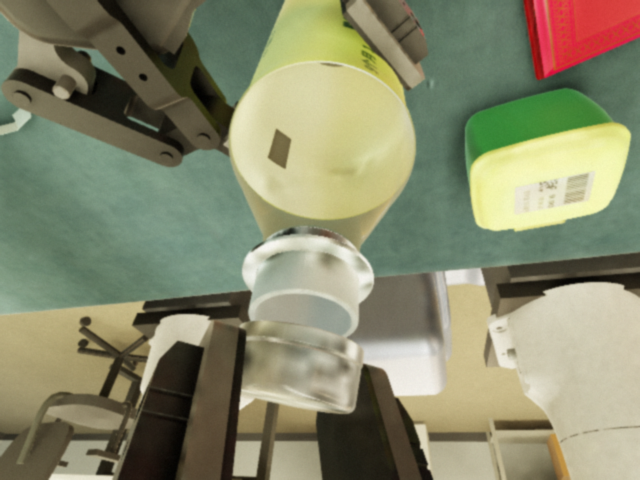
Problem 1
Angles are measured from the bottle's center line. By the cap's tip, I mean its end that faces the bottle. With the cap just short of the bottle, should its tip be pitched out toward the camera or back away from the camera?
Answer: Back away from the camera
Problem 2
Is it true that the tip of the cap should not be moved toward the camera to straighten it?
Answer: Yes
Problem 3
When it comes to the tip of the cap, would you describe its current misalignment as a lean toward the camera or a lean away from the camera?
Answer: Toward
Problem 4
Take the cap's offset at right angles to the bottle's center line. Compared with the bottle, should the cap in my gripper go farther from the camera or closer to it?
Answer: It should go closer to the camera.
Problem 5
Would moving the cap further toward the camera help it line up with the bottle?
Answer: Yes
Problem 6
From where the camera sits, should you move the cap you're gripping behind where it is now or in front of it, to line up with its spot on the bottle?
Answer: In front
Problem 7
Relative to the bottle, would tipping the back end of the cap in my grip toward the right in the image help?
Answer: Yes
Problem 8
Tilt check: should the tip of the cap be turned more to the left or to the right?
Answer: left
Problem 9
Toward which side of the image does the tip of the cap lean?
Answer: Right
